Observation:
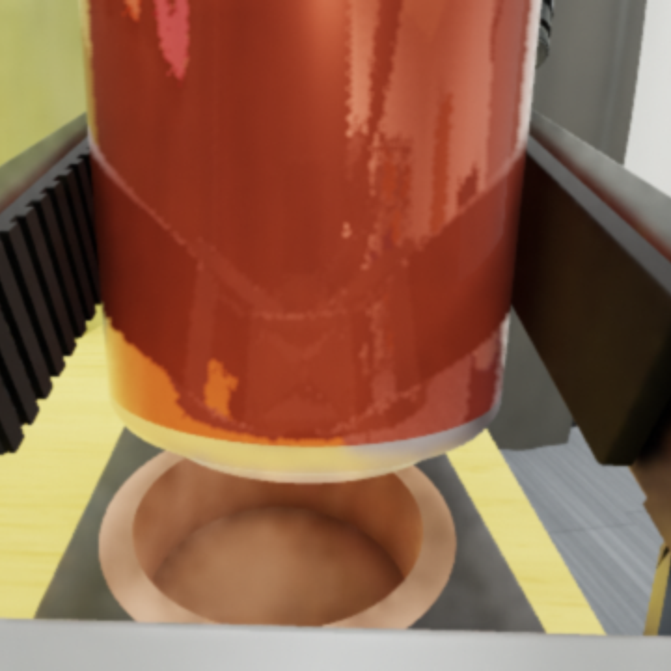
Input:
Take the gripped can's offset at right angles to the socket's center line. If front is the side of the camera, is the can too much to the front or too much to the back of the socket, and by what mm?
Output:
Too much to the front, 19.9 mm.
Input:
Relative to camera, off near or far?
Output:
Near
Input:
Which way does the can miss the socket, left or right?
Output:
right
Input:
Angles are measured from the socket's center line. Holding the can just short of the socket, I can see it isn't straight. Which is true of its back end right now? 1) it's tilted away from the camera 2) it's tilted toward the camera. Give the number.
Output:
1
